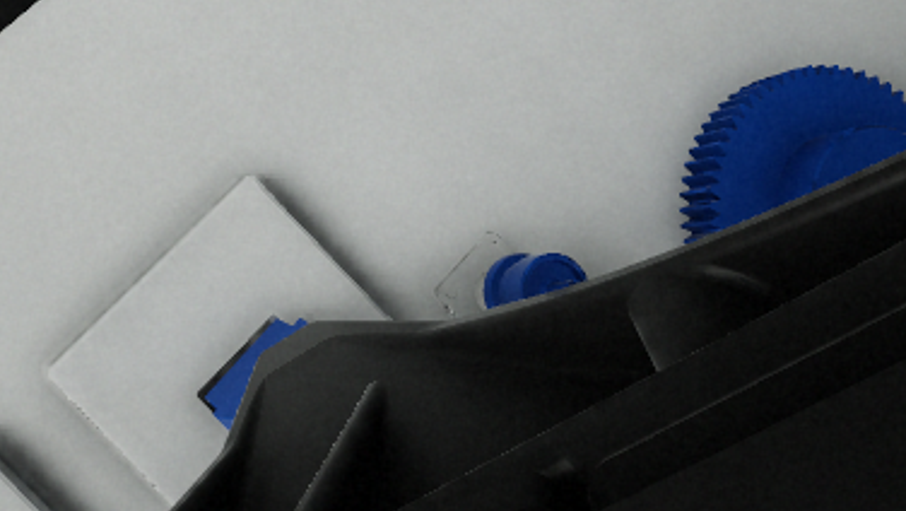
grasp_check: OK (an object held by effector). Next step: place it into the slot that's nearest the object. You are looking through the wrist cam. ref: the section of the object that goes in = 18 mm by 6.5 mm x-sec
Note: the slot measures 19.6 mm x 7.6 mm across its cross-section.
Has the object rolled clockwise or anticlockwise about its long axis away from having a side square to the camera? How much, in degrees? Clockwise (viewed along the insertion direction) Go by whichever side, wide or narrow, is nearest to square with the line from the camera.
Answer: 11° clockwise
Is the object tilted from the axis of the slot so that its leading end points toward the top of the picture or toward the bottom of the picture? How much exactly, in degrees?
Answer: Can't tell exactly from this view: somewhere between 26° up and 3° down. I'd look again from closer, or from another side.
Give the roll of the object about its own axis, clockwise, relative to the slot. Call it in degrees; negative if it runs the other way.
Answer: -1
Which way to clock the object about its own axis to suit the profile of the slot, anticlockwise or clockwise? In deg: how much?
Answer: 1° clockwise
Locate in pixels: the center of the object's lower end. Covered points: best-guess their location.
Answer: (253, 369)
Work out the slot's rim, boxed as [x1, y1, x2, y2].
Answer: [195, 313, 303, 426]
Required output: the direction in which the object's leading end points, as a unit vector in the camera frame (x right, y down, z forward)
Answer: [-0.39, -0.03, 0.92]
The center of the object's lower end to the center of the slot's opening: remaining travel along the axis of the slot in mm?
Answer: Can't tell exactly from nearly end-on: probably 0 to 9 mm. A look from the side would help.
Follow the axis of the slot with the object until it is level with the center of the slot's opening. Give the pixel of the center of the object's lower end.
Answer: (248, 367)
